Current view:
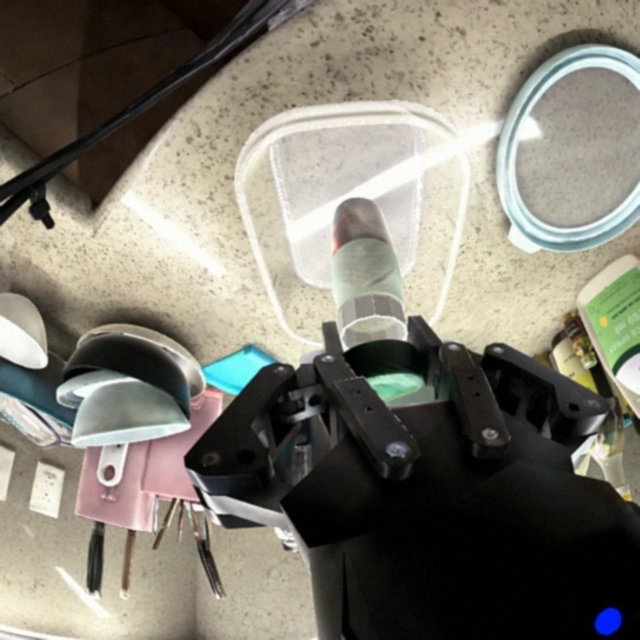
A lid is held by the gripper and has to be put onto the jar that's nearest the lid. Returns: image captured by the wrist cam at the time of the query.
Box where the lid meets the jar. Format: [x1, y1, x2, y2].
[320, 280, 450, 410]
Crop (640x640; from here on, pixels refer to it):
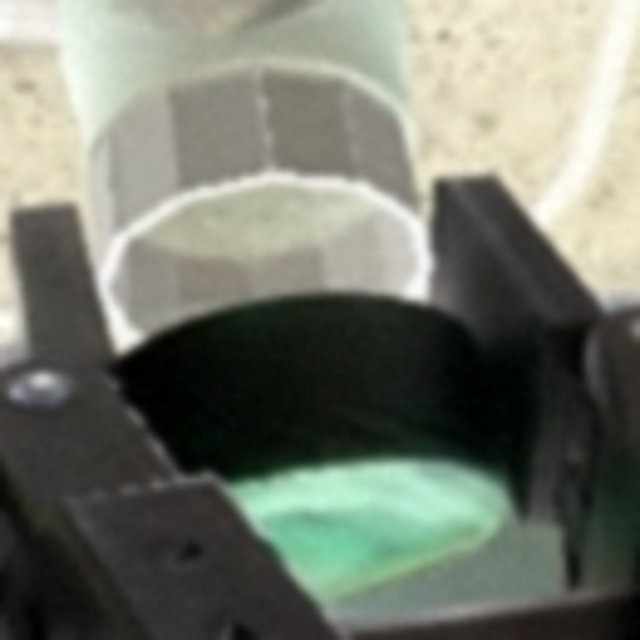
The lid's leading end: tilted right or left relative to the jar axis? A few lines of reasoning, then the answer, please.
Leading end at (281, 389)
10 mm back along its center line: (296, 479)
If it were straight, that would be at (292, 476)
The difference has a component of 4.3 px right
At about 10.11 px/mm, that's 4.3 / 10.11 = 0.4 mm
Its back end leans asin(0.4 / 10) = 2° that way, so its leading end points left
Final answer: Left
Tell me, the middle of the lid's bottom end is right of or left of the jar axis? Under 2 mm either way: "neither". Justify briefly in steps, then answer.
Leading end at (281, 389), jar at (265, 278)
Gap along the axis ≈ 13.5 mm
Pushed straight on, it lands at (267, 279)
Its miss has a component of 2.1 px right
Scale that way ≈ 9.4 px/mm
Offset = 2.1 / 9.4 = 0.2 mm
Final answer: neither
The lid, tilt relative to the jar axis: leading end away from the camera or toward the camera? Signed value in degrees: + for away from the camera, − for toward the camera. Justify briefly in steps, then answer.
If it were straight, the lid would be seen about 60° from end-on
It's seen about 65° from end-on
Its back end leans 65 - 60 = 5° away from the camera, so its leading end points toward the camera
Final answer: -5
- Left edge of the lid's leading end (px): (79, 422)
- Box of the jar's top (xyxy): [98, 173, 431, 366]
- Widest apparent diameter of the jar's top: 335 px
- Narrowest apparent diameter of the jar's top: 188 px
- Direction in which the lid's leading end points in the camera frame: [-0.07, -0.84, 0.54]
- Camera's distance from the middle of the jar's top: 17.3 cm
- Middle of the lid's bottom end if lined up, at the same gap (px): (279, 387)
